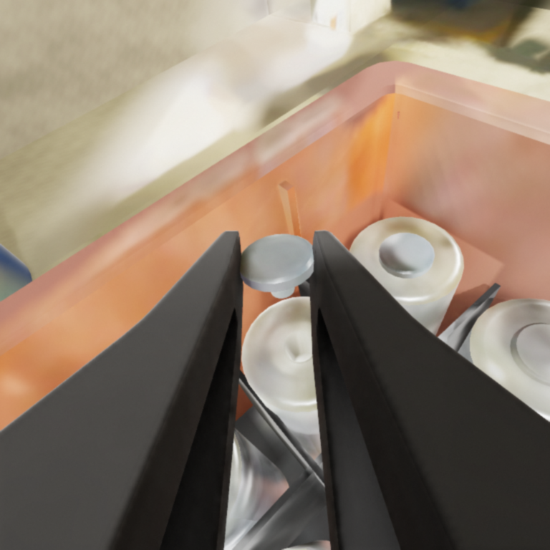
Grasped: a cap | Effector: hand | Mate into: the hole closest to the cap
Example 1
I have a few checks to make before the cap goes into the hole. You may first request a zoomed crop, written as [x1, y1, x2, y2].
[210, 220, 370, 380]
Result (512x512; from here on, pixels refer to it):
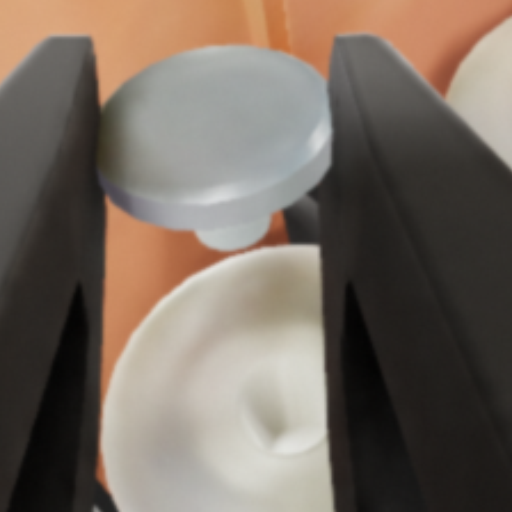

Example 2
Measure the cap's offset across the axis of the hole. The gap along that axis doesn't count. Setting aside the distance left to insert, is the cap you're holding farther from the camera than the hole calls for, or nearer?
Farther

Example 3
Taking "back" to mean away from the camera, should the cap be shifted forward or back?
forward

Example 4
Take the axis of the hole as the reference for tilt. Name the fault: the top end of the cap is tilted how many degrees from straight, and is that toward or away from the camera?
13 degrees away from the camera

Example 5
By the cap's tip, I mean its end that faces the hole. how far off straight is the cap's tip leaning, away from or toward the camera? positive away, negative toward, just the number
-13°

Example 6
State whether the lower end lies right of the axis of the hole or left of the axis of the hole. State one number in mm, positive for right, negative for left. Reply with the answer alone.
0

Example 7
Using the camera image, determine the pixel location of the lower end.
(232, 223)

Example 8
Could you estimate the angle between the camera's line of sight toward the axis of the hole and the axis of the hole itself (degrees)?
25 degrees

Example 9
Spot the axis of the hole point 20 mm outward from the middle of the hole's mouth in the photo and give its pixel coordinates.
(255, 289)

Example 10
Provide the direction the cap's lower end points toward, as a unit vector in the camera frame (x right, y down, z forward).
[0.16, 0.75, 0.65]

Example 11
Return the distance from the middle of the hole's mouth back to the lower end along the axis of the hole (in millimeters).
26 mm

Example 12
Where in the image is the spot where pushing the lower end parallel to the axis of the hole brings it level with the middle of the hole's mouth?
(277, 388)

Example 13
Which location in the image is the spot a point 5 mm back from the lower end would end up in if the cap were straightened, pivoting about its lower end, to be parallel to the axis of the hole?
(221, 181)
